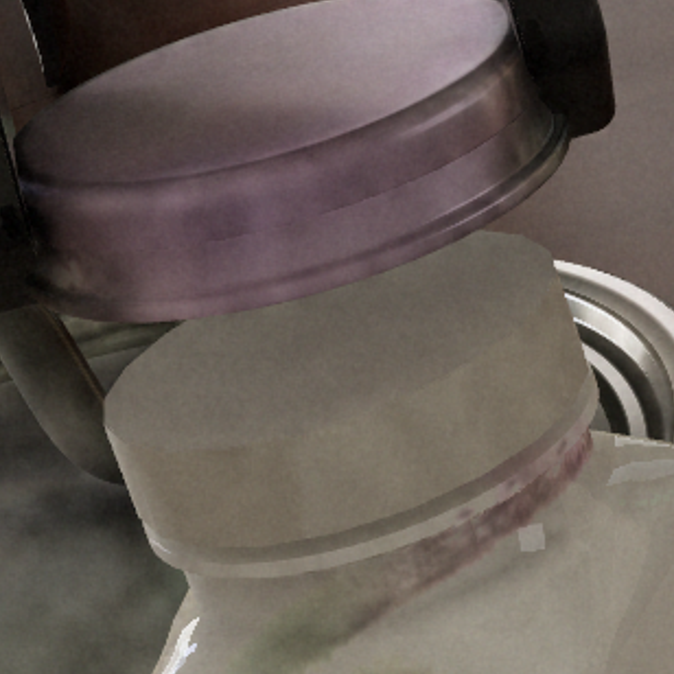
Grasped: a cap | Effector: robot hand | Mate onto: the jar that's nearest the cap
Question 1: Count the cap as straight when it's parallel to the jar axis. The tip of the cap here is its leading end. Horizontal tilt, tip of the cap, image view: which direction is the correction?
Right

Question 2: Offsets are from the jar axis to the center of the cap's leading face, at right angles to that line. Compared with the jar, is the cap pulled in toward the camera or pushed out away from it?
Pulled in

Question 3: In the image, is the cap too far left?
No

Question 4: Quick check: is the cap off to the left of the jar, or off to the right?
It's off to the right.
